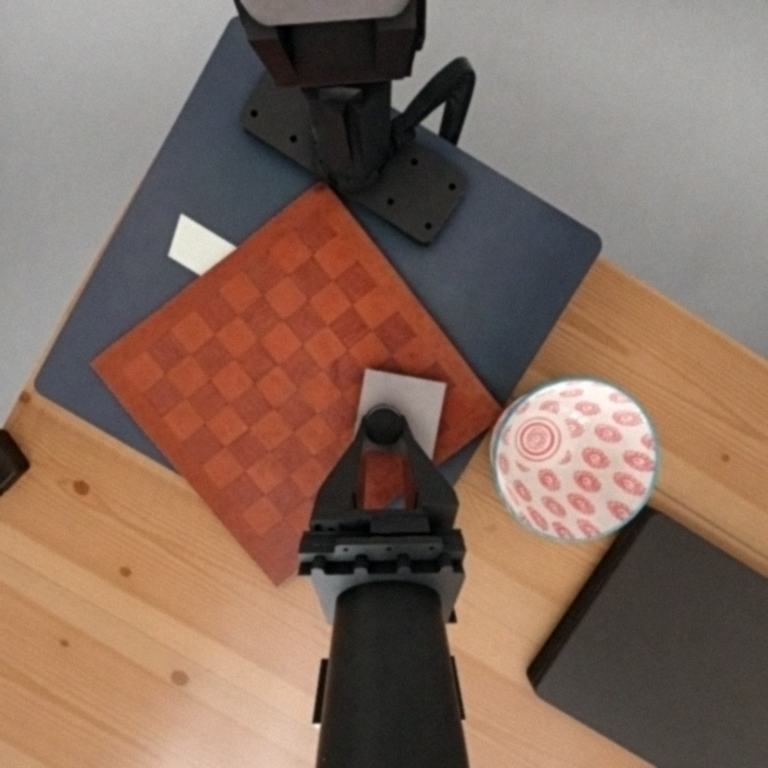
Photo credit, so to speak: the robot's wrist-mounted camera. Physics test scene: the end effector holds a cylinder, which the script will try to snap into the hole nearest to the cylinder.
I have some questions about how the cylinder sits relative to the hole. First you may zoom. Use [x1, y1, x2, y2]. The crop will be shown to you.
[330, 380, 430, 480]
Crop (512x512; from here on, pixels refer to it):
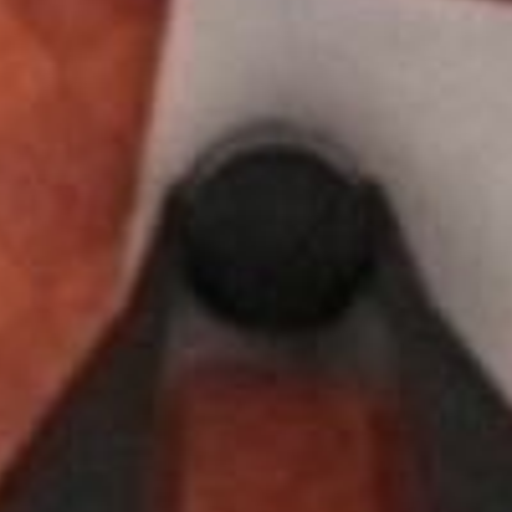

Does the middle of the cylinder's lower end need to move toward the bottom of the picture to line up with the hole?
yes

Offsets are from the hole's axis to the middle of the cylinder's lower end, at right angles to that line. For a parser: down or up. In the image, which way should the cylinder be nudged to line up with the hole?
down

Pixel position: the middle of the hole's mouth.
(274, 221)

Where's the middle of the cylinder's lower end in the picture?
(275, 213)

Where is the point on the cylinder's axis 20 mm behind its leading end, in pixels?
(276, 239)

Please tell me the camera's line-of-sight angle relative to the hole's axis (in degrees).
12°

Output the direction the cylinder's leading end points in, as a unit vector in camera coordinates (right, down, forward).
[0.00, -0.04, 1.00]

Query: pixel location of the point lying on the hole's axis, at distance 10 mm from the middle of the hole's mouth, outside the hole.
(274, 234)

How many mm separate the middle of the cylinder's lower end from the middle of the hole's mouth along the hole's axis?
Can't tell exactly when looking along the axis: roughly 0 to 16 mm. A side view would help.

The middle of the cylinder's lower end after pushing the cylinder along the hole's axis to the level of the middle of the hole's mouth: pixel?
(275, 210)

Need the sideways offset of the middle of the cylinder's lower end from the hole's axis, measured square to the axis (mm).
1.9 mm
